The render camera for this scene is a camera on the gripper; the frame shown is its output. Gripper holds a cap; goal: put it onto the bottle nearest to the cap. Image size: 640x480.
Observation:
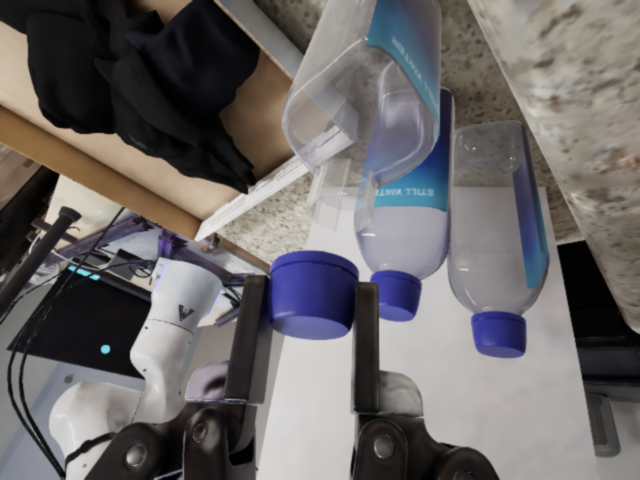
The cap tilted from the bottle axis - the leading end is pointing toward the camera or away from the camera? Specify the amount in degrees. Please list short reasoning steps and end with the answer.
Leading end at [314, 270]
20 mm back along its center line: [310, 324]
If it were straight, that would be at [302, 323]
The difference has a component of 0.4 px toward the camera
At about 0.88 px/mm, that's 0.4 / 0.88 = 0.5 mm
Its rear end leans asin(0.5 / 20) = 1° that way, so its leading end points away from the camera
Answer: 1° away
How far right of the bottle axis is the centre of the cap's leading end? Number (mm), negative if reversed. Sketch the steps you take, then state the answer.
Leading end at [314, 270], bottle at [338, 214]
Gap along the axis ≈ 23.6 mm
Pushed straight on, it lands at [327, 218]
Its miss has a component of 9.8 px left
Scale that way ≈ 2.54 px/mm
Offset = 9.8 / 2.54 = 3.9 mm
Answer: -3.9
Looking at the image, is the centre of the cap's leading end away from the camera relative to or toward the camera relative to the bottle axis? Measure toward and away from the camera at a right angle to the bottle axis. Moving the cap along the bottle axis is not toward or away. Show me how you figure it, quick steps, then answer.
Leading end at [314, 270], bottle at [338, 214]
Gap along the axis ≈ 23.6 mm
Pushed straight on, it lands at [327, 218]
Its miss has a component of 6.1 px away from the camera
Scale that way ≈ 1.49 px/mm
Offset = 6.1 / 1.49 = 4.1 mm
Answer: Away
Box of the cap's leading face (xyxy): [271, 247, 359, 288]
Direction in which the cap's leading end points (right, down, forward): [0.07, -0.84, 0.53]
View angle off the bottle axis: 54°
